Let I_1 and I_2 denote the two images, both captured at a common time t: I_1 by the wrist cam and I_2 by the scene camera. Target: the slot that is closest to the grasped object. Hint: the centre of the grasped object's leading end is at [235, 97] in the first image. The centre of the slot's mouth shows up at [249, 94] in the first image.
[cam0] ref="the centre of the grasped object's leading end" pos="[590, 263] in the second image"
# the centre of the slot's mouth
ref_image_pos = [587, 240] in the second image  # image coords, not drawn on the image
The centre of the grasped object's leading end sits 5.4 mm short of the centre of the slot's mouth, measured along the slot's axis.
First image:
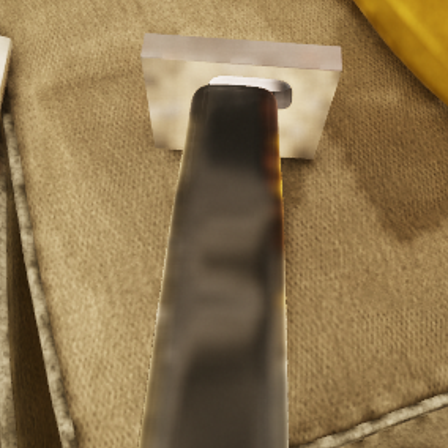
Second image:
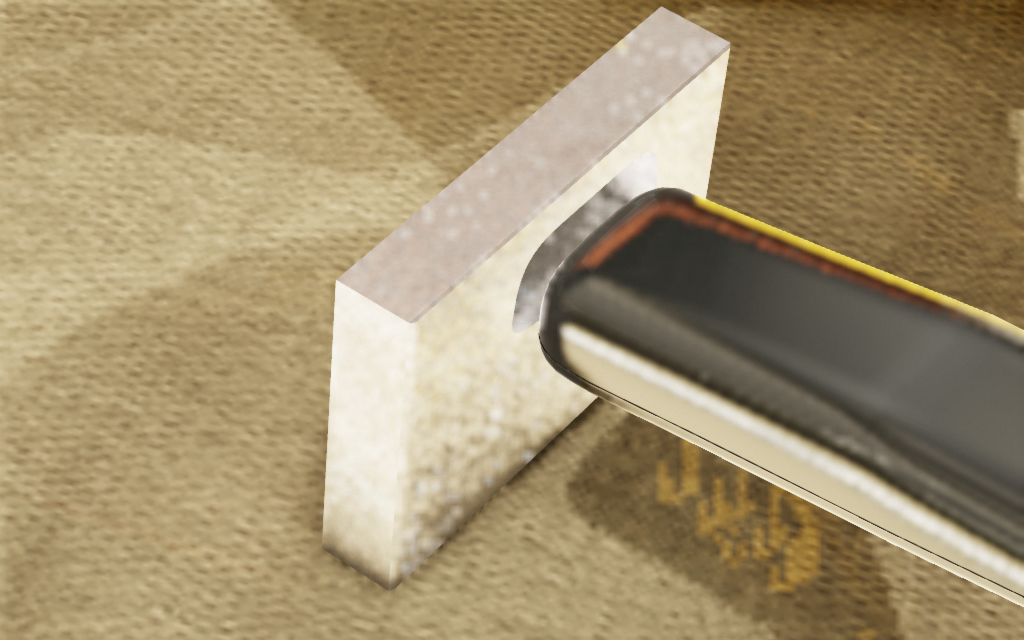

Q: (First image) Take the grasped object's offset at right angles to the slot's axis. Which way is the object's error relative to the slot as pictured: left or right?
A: Left
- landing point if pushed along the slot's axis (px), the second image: [566, 249]
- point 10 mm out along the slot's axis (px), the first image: [248, 109]
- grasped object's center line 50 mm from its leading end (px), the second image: [832, 373]
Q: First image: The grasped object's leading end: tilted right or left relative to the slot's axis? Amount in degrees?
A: 0 deg
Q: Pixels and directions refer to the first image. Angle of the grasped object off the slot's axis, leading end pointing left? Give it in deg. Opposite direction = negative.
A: 0
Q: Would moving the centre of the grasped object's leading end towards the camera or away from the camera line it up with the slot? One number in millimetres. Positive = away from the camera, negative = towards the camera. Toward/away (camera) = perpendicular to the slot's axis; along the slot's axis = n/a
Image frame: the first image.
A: +3.1
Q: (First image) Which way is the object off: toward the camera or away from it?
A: Toward the camera, 3.1 mm.
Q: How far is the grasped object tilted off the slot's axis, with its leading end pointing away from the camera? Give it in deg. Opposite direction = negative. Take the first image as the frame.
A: +6
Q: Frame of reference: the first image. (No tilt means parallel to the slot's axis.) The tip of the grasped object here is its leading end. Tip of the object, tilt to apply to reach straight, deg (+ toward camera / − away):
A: 6°
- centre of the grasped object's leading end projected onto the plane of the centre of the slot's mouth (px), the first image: [235, 88]
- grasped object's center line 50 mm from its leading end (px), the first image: [230, 173]
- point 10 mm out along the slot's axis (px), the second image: [633, 265]
